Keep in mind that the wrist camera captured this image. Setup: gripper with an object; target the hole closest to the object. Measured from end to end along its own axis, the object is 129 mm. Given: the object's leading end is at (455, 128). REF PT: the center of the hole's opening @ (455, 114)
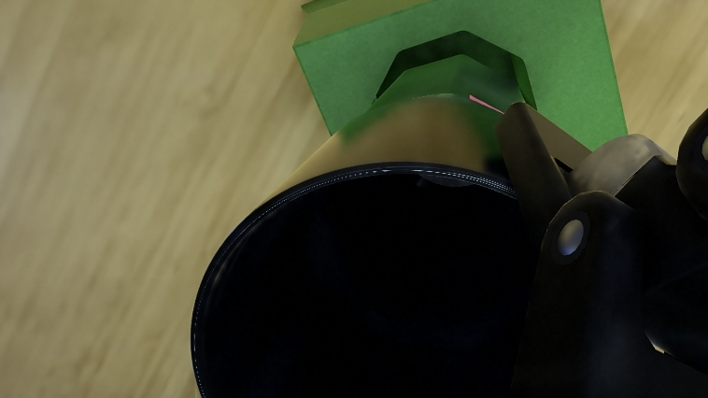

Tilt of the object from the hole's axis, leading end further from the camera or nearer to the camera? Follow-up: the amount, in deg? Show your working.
Leading end at (455, 128)
50 mm back along its center line: (445, 184)
If it were straight, that would be at (475, 194)
The difference has a component of 17.0 px nearer to the camera
At about 3.03 px/mm, that's 17.0 / 3.03 = 5.6 mm
Its rear end leans asin(5.6 / 50) = 6° that way, so its leading end points further from the camera
So: 6 degrees further
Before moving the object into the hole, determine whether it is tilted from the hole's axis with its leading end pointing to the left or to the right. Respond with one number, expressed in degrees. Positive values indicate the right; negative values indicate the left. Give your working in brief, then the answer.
Leading end at (455, 128)
50 mm back along its center line: (445, 184)
If it were straight, that would be at (475, 194)
The difference has a component of 25.1 px to the left
At about 3.45 px/mm, that's 25.1 / 3.45 = 7.3 mm
Its rear end leans asin(7.3 / 50) = 8° that way, so its leading end points to the right
So: 8
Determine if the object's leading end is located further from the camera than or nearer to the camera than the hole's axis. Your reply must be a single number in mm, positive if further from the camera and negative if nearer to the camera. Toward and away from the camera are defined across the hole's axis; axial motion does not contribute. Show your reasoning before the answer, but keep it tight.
Leading end at (455, 128), hole at (455, 114)
Gap along the axis ≈ 5.2 mm
Pushed straight in, it lands at (453, 123)
Its miss has a component of 7.7 px further from the camera
Scale that way ≈ 2.48 px/mm
Offset = 7.7 / 2.48 = 3.1 mm
So: 3.1
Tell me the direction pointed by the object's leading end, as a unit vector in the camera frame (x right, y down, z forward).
[0.05, -0.32, 0.94]
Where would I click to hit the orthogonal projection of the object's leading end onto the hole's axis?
(457, 119)
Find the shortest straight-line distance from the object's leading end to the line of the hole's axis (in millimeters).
3.6
